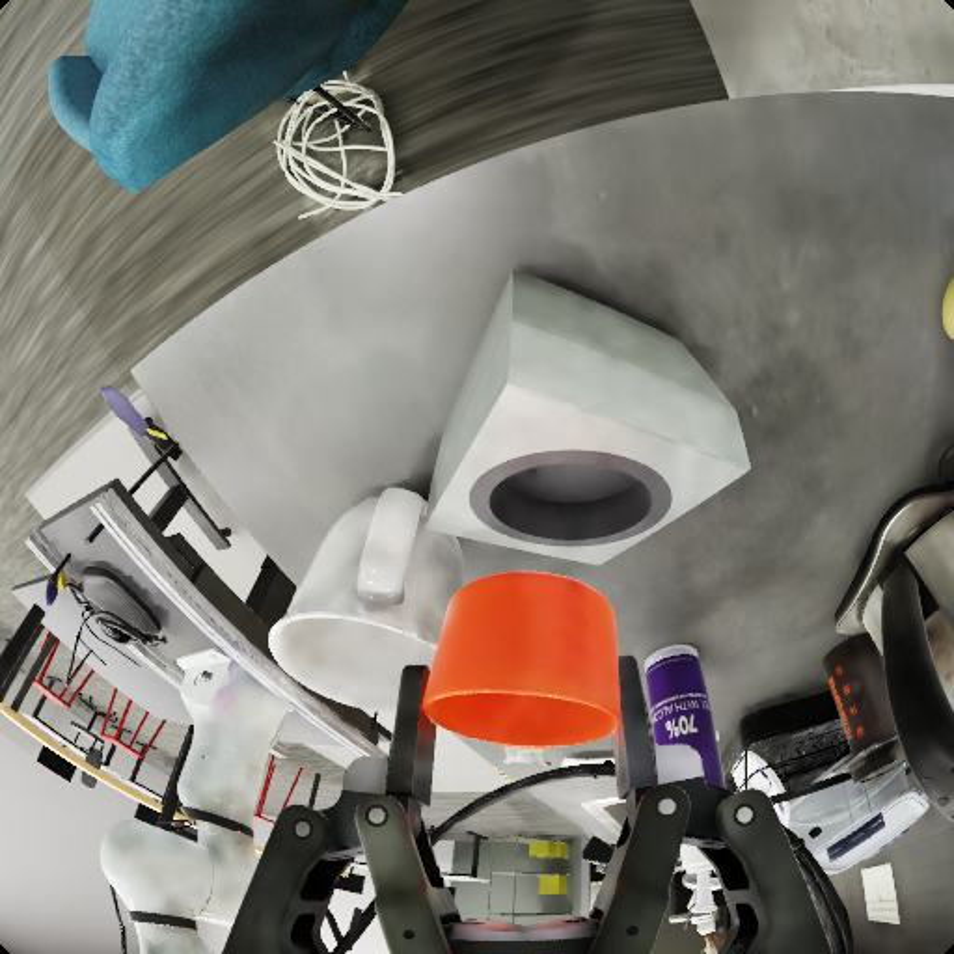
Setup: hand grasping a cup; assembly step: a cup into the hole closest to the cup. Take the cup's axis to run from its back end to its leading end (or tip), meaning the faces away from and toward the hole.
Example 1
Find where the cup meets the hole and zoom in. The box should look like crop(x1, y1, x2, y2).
crop(380, 340, 780, 740)
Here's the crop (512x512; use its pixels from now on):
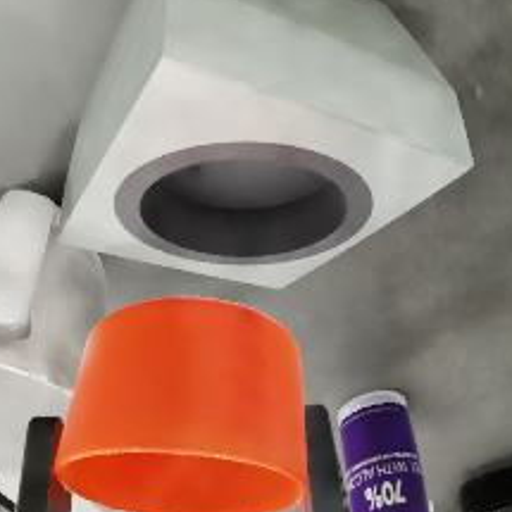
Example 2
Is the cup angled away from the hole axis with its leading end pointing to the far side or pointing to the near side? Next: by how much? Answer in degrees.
15.5° to the far side
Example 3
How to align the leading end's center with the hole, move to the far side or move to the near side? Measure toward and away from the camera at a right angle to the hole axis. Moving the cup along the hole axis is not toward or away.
Far side
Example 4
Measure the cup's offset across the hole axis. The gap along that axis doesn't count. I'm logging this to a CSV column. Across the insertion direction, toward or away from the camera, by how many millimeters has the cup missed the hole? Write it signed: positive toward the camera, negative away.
2.9
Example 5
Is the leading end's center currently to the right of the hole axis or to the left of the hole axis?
Left
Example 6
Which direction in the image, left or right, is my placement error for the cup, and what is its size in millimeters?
Left, 11.4 mm
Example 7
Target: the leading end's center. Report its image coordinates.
[193, 351]
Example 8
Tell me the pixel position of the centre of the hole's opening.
[243, 215]
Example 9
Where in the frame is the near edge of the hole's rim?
[248, 158]
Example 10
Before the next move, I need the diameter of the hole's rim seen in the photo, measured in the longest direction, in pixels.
207
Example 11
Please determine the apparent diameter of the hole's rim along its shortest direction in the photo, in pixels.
98
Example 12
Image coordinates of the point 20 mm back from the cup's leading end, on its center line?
[186, 428]
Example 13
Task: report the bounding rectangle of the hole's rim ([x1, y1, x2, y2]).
[139, 158, 347, 257]
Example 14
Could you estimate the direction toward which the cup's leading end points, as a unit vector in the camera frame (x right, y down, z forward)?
[0.14, -0.69, 0.71]
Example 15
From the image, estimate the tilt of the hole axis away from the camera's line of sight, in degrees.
62.6
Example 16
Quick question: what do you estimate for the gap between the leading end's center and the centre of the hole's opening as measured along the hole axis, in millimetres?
38.4
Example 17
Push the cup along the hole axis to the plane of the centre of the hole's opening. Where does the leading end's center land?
[200, 209]
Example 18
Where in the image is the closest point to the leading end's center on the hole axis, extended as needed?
[240, 356]
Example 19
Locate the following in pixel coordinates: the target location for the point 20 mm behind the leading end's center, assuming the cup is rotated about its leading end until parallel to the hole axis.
[187, 434]
